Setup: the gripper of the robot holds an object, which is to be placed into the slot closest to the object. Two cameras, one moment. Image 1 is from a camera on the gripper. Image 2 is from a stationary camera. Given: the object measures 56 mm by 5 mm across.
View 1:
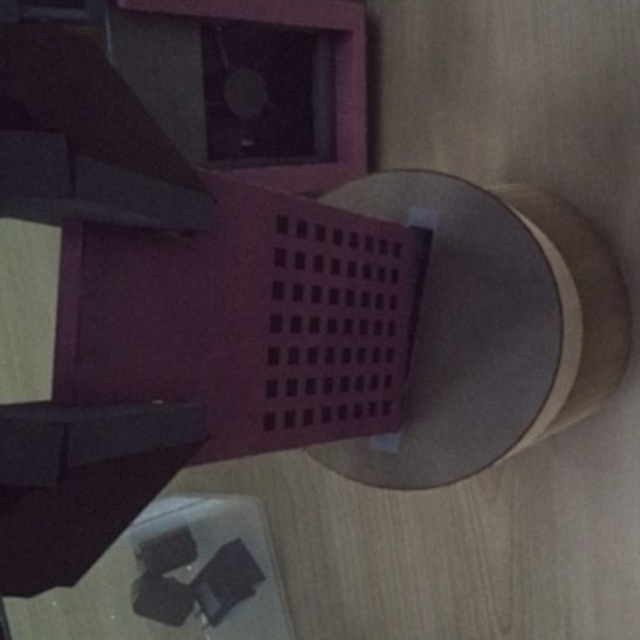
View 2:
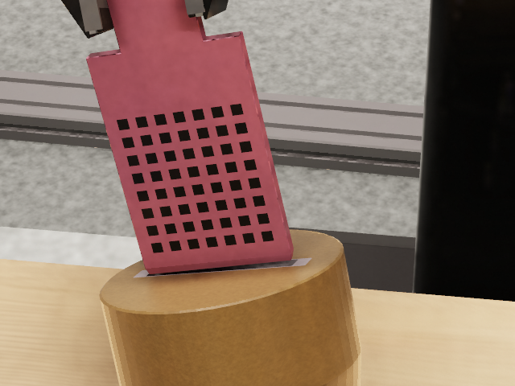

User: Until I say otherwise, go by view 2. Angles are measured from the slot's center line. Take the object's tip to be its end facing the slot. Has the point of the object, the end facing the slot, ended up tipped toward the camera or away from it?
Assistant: Away from it
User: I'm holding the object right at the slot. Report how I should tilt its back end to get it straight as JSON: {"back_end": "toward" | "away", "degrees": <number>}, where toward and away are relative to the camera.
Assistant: {"back_end": "away", "degrees": 9}
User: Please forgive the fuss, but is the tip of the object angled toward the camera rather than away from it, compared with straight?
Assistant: No
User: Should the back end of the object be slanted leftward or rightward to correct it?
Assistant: It should be slanted rightward.
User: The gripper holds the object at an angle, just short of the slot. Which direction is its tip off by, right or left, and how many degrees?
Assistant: Right, 3 degrees
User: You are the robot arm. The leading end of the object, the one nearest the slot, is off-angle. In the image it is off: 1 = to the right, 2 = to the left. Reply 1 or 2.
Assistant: 1
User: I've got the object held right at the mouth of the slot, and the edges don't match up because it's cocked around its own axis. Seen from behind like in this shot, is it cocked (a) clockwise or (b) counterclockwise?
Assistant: b
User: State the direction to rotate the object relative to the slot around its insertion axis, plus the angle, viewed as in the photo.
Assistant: clockwise, 6°
